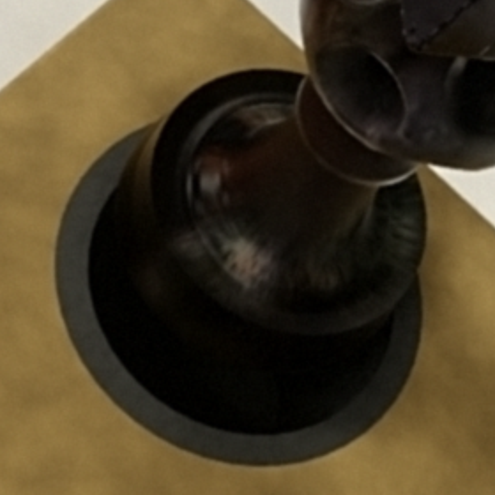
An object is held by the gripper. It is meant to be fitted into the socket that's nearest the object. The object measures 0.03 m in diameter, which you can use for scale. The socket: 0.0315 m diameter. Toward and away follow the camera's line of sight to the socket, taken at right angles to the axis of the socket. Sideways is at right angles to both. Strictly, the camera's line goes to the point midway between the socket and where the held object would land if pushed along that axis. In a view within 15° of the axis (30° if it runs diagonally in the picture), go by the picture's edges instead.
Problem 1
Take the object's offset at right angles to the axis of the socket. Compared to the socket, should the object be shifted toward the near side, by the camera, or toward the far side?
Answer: Toward the near side, 4.8 mm.
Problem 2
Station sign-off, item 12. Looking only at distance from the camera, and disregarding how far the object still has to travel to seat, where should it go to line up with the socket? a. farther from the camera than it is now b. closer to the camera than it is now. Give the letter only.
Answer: b
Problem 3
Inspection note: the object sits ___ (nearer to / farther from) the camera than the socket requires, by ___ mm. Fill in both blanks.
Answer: Farther from, 4.8 mm
